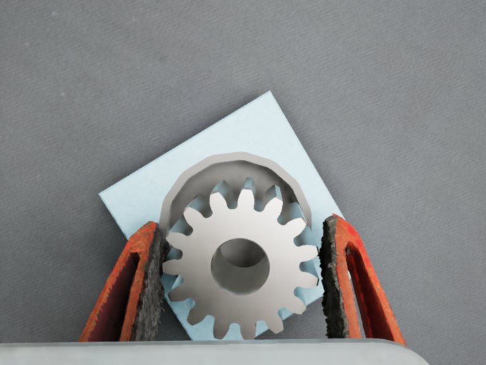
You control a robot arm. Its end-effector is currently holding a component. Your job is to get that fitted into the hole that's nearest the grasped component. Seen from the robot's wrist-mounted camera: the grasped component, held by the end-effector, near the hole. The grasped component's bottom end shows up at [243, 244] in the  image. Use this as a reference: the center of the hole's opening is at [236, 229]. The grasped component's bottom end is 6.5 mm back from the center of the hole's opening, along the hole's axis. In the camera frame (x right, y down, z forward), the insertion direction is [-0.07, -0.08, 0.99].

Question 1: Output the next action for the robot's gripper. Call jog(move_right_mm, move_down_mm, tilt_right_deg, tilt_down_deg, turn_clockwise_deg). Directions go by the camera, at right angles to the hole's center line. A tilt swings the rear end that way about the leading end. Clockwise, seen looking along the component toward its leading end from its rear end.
jog(-2.0, -3.6, 6, -3, 0)
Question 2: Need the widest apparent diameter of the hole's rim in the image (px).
138
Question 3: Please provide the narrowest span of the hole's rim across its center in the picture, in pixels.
135
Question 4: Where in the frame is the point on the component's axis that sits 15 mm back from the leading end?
[241, 256]
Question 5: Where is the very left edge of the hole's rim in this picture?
[166, 230]
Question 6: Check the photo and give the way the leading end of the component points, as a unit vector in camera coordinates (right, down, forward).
[0.04, -0.12, 0.99]
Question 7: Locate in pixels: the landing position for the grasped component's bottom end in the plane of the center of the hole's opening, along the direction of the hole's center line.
[242, 240]
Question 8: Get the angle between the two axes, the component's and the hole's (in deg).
7
